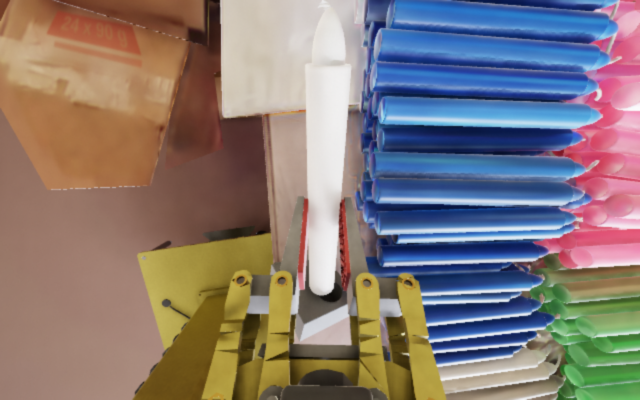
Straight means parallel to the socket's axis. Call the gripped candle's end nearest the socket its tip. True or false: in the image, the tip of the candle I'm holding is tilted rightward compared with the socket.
True

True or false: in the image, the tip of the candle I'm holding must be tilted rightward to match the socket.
False

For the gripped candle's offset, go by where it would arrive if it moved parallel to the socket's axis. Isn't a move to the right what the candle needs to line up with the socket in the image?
Yes

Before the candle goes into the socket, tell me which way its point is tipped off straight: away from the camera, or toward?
Away

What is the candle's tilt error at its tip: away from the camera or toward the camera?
The tip is off by 8° away from the camera.

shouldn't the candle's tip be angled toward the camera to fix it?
yes
